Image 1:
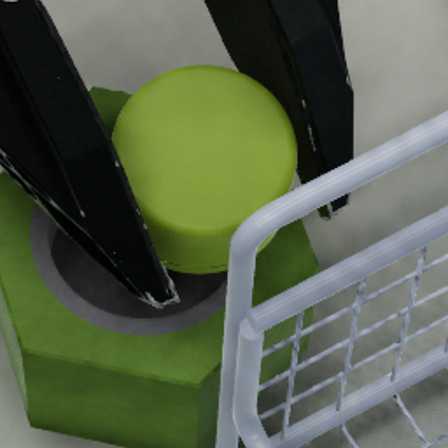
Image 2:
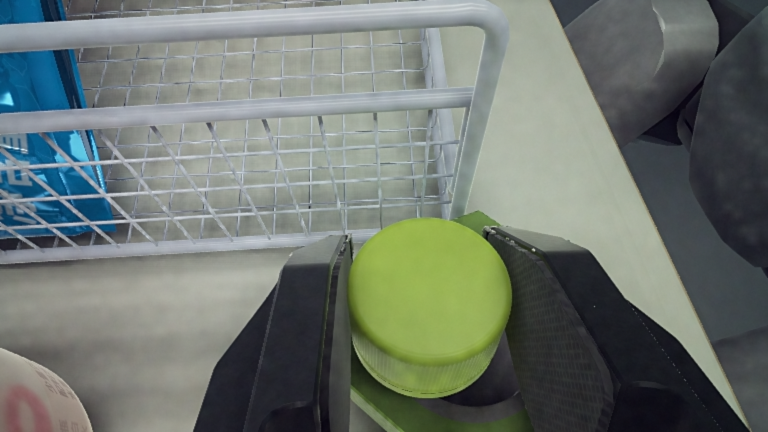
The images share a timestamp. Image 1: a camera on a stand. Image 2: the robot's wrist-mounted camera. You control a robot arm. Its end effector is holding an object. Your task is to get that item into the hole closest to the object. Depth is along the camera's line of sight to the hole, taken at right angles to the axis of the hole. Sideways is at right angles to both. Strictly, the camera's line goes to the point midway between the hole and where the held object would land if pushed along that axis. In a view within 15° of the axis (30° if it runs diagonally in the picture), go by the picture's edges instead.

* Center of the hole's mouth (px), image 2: x=468, y=327
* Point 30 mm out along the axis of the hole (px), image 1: x=144, y=139
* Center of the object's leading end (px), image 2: x=423, y=324
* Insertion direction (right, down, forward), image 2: [0.02, 0.47, 0.88]
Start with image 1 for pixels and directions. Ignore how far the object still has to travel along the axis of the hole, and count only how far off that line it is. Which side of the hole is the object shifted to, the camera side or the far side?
The far side, 5.2 mm.
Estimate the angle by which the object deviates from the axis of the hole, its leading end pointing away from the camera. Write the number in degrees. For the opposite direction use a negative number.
+7
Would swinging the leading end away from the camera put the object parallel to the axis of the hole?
No
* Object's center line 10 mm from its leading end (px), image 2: x=426, y=302
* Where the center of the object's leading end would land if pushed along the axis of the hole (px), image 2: x=422, y=330
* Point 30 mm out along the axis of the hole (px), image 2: x=493, y=276
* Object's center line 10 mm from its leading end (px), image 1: x=201, y=166
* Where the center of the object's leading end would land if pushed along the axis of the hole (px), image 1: x=196, y=203
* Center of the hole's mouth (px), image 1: x=144, y=230
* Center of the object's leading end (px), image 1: x=196, y=188
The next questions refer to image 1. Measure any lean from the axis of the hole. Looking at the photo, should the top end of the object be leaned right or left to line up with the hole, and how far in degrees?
Left, 3°
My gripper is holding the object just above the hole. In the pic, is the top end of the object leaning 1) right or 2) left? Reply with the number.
1
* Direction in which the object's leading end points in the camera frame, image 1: [-0.01, 0.33, 0.94]
